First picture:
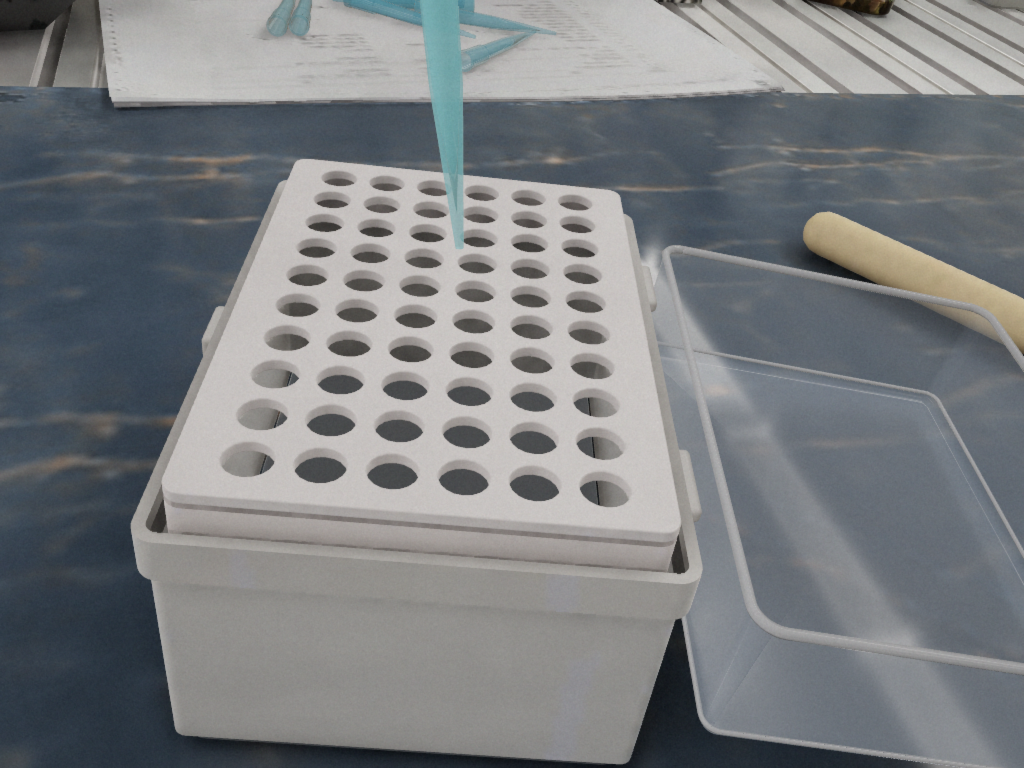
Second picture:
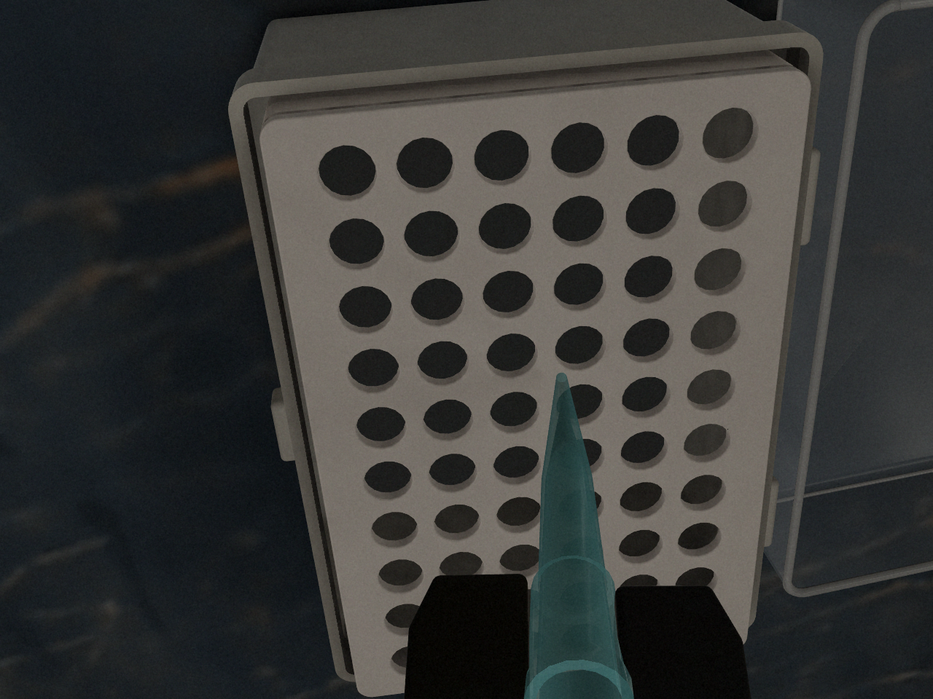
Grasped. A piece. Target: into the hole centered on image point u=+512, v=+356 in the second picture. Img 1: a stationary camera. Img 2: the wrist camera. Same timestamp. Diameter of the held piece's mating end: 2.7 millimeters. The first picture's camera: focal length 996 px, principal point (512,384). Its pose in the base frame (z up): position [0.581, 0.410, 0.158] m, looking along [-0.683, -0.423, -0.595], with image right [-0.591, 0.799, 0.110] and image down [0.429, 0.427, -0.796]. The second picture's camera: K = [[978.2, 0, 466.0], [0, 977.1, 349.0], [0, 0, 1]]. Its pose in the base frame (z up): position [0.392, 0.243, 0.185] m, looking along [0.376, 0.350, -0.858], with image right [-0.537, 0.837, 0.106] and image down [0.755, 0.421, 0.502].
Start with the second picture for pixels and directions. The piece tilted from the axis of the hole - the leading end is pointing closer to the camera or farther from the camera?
farther

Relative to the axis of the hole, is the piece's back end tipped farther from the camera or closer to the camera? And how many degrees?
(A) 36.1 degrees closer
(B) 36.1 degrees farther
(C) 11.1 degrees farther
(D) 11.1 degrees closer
D

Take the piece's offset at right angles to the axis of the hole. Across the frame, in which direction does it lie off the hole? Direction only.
right

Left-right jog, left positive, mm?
6 mm

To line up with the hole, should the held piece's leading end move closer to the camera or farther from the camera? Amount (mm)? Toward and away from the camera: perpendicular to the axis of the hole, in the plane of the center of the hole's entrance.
4 mm closer

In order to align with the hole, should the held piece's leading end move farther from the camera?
no

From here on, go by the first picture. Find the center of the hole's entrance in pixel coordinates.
(424,257)

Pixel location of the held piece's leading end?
(459,248)

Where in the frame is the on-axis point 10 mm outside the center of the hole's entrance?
(427,212)

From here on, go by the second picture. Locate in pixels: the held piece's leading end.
(561,377)

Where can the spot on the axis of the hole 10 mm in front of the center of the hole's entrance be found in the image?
(522,391)

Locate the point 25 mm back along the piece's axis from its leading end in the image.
(565,455)

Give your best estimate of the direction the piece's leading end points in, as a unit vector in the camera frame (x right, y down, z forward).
[0.07, -0.37, 0.93]

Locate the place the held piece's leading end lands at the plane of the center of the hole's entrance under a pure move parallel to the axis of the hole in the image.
(556,363)

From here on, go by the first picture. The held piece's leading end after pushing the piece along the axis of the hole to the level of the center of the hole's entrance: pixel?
(457,266)
